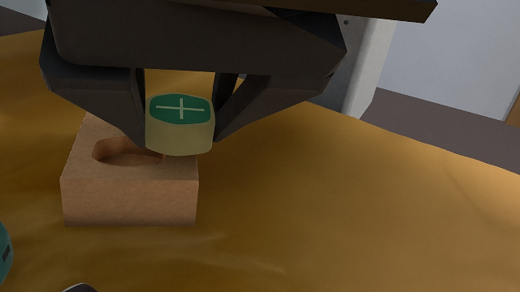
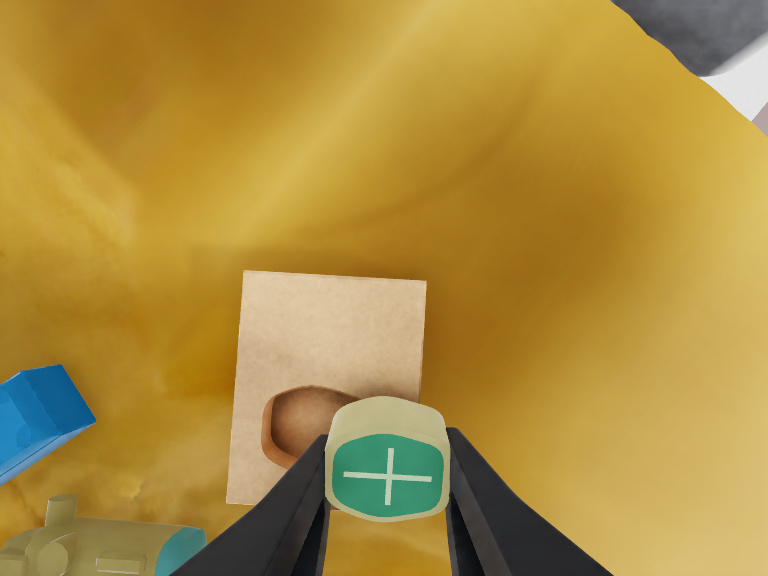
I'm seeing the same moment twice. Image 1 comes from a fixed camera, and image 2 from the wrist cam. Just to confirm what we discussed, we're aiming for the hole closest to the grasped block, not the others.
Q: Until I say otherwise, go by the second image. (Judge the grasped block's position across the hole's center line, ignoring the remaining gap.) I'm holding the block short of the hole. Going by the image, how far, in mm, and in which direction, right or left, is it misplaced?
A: 20 mm, right
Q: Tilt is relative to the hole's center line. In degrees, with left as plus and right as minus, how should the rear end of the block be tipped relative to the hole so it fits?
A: +3°
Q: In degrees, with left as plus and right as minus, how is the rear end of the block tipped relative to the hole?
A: -3°
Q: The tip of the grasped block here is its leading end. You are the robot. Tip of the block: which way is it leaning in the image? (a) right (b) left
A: b
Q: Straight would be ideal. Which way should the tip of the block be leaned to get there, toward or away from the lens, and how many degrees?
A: Away from the lens, 11°
